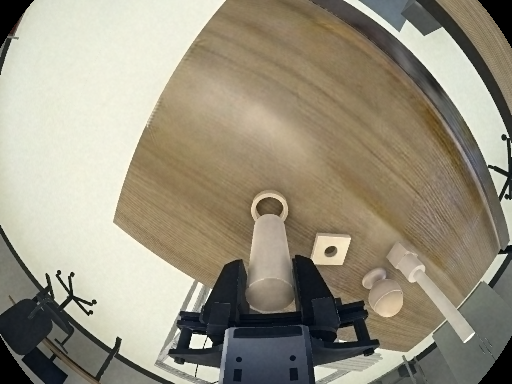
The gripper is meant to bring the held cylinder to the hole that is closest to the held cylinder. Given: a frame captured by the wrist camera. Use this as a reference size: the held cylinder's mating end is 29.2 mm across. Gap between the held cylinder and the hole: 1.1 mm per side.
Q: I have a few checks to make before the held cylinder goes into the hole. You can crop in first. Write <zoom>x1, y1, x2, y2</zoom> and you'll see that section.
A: <zoom>220, 180, 360, 320</zoom>
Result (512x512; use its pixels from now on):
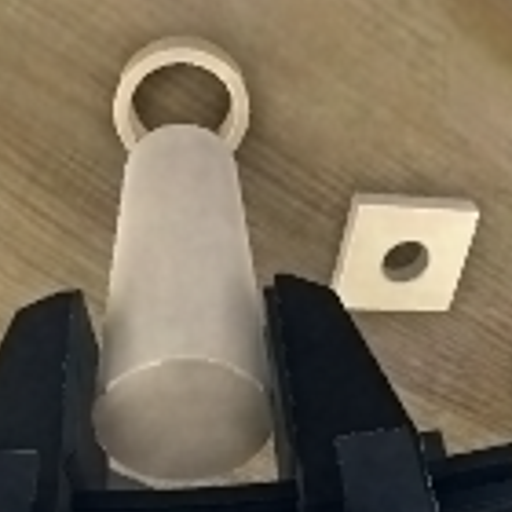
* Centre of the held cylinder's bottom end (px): [180, 174]
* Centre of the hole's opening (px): [181, 114]
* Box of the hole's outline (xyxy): [127, 62, 235, 163]
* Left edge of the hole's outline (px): [126, 114]
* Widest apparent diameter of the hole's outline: 109 px
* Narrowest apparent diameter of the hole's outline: 100 px
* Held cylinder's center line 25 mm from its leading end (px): [182, 222]
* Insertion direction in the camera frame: [0.07, -0.28, 0.96]
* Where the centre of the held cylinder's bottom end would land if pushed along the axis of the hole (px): [181, 126]

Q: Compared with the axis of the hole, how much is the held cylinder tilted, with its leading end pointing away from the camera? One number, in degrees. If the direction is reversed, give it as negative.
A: 0

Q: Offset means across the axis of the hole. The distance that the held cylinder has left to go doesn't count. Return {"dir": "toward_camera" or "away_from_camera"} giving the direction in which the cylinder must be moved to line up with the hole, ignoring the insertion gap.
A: {"dir": "toward_camera"}

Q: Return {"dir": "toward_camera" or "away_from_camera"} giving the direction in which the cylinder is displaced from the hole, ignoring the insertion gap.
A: {"dir": "away_from_camera"}
